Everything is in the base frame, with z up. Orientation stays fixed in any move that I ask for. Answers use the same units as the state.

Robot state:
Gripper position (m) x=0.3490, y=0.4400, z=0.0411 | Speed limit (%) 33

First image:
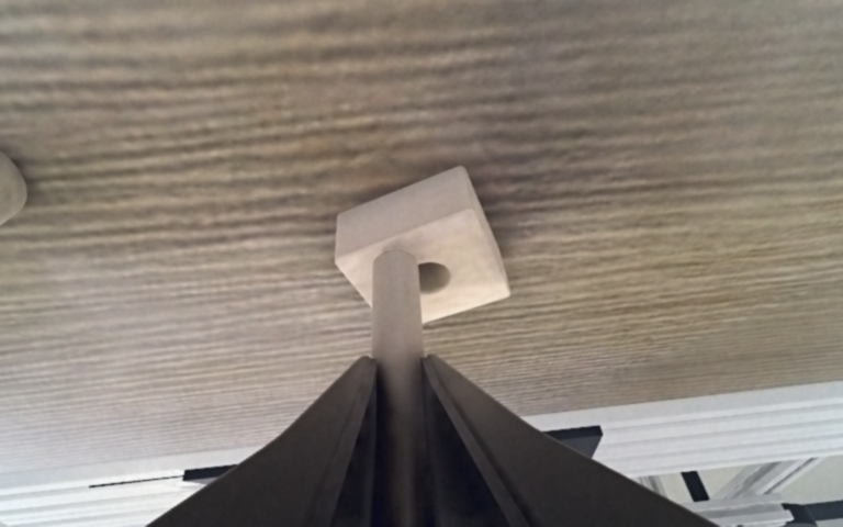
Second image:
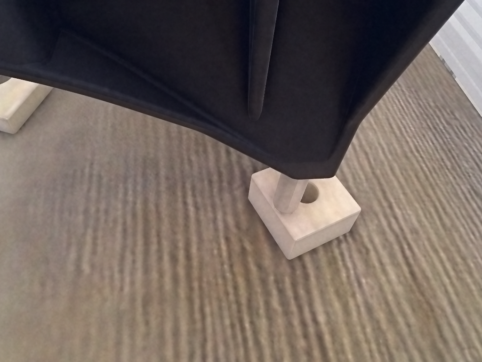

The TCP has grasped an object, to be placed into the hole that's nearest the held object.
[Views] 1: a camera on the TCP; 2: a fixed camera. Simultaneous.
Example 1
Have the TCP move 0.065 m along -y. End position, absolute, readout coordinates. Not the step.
x=0.3490, y=0.3750, z=0.0411
